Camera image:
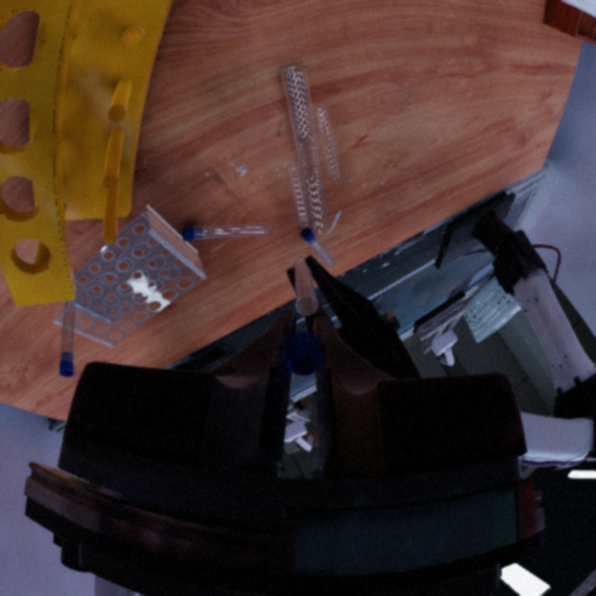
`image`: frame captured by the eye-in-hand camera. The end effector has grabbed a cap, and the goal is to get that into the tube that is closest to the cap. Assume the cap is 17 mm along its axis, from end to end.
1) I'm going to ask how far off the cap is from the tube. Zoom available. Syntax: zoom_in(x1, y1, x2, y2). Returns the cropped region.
zoom_in(230, 280, 350, 400)
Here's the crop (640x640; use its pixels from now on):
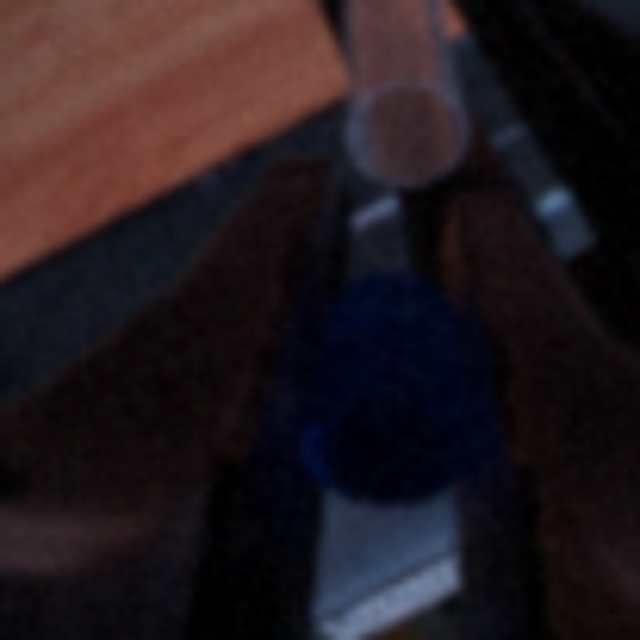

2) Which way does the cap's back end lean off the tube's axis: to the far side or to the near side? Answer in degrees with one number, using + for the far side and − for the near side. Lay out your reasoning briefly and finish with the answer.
If it were straight, the cap would be seen about 33° from end-on
It's seen about 42° from end-on
Its back end leans 42 - 33 = 9° to the far side, so its leading end points to the near side
So: 9

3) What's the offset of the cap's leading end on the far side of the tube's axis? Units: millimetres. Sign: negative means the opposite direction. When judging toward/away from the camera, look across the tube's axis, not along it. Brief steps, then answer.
Leading end at (391, 310), tube at (407, 134)
Gap along the axis ≈ 28.8 mm
Pushed straight in, it lands at (378, 154)
Its miss has a component of 17.2 px to the far side
Scale that way ≈ 8.8 px/mm
Offset = 17.2 / 8.8 = 2.0 mm
So: 2.0

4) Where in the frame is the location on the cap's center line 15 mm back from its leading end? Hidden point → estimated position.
(386, 438)

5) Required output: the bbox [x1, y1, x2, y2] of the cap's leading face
[327, 262, 455, 356]

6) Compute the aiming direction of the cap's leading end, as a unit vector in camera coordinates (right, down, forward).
[0.04, -0.56, 0.83]

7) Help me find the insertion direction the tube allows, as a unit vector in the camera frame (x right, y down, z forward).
[-0.03, -0.43, 0.90]

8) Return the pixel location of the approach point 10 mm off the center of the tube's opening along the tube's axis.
(413, 181)

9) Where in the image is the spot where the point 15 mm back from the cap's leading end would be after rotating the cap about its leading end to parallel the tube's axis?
(399, 416)

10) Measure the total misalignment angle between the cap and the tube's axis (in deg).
10°
